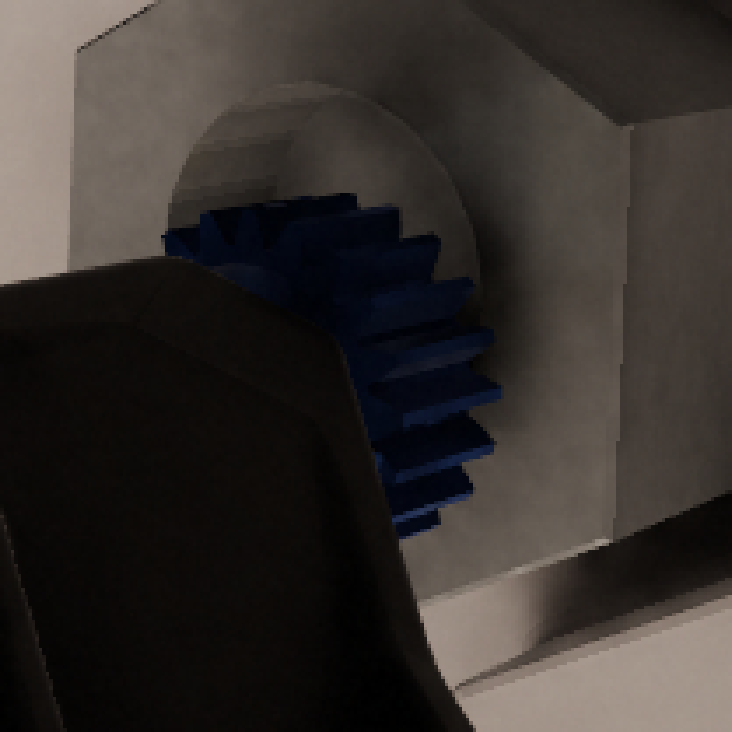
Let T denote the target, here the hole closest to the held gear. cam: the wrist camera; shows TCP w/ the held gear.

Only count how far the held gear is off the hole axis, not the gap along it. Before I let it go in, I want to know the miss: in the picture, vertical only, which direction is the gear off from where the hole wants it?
Down
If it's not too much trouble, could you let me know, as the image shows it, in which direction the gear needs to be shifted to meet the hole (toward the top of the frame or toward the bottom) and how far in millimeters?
Toward the top of the frame, 6.3 mm
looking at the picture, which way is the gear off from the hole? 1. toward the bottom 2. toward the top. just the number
1
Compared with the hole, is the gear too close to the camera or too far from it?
Too close
